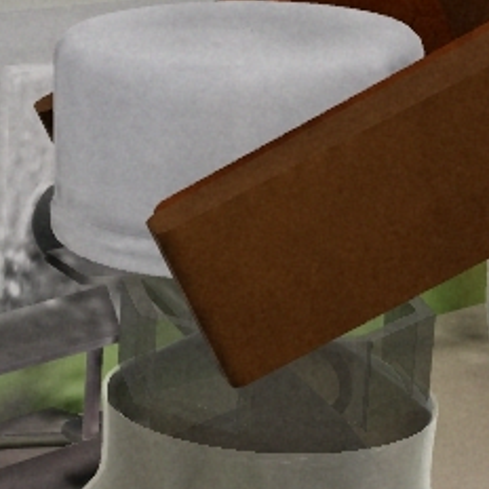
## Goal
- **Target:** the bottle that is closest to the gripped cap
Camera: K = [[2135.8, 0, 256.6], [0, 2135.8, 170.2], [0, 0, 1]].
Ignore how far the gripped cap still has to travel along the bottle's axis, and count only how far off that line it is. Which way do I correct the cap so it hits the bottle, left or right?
right

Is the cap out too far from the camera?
Yes

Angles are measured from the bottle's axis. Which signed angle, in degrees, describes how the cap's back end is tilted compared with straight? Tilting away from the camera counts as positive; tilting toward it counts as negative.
-2°

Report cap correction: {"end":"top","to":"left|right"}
{"end":"top","to":"right"}
